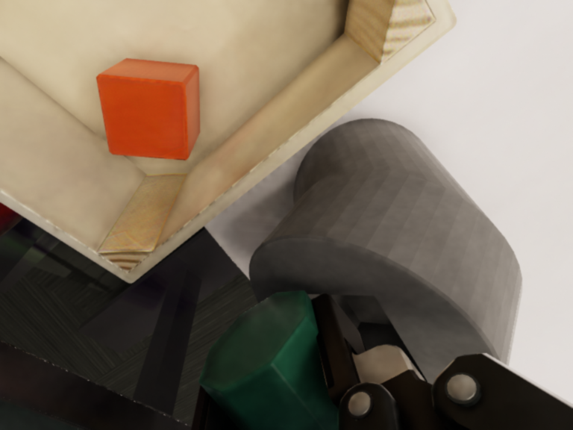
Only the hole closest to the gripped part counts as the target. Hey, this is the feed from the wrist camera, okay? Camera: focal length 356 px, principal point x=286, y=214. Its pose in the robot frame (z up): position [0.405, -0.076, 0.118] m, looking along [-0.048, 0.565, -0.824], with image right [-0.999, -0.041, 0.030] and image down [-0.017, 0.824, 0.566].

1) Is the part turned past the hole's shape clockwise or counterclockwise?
counterclockwise

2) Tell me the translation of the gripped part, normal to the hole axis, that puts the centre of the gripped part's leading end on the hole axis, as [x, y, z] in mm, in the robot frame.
[-7.3, 7.3, 3.2]

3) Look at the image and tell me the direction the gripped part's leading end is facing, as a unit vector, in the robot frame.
[-0.61, -0.17, -0.77]
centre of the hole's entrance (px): x=353, y=335
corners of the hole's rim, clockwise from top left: x=286, y=292, x=374, y=295, x=429, y=383, x=338, y=363

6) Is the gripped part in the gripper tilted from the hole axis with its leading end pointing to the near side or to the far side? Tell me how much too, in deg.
0.4° to the far side
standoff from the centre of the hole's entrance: 9.0 mm
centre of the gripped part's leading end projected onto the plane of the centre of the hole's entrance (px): x=334, y=314
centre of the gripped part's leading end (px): x=322, y=335

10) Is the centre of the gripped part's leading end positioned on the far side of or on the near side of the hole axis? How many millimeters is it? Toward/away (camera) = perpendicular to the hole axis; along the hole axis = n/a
5.9 mm to the near side

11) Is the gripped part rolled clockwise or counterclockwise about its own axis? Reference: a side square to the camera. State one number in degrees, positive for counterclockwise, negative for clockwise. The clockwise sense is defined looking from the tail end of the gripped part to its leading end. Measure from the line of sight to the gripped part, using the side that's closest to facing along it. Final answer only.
-33.8
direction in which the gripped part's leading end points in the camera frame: [0.59, -0.56, 0.57]
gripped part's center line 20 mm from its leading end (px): x=287, y=385
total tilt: 4.7°
